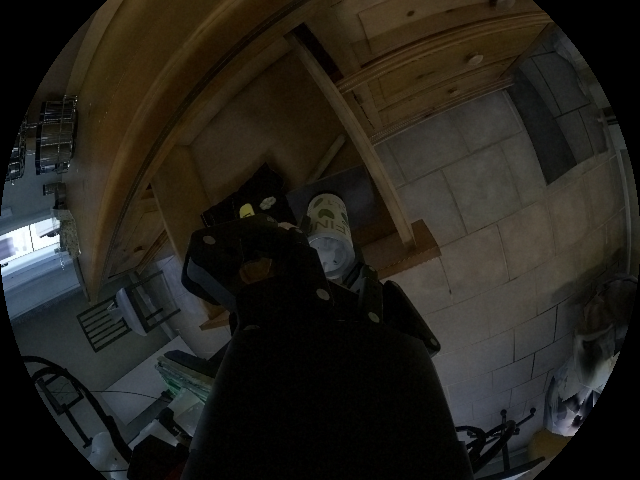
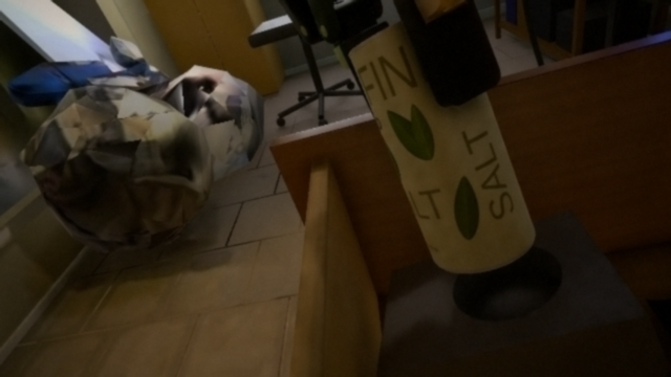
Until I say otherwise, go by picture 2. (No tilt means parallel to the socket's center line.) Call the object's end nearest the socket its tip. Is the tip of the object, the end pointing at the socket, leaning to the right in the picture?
No
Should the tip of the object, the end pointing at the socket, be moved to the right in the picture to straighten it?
Yes
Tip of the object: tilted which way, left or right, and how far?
6° to the left
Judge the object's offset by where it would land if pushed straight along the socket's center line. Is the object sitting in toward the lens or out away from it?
in
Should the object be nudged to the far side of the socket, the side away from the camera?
Yes
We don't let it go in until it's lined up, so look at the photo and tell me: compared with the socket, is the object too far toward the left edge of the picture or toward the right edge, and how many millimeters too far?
Toward the left edge, 1.1 mm
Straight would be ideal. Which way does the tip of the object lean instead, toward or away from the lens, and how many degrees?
Toward the lens, 6°
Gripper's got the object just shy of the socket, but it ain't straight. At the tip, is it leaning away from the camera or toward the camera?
Toward
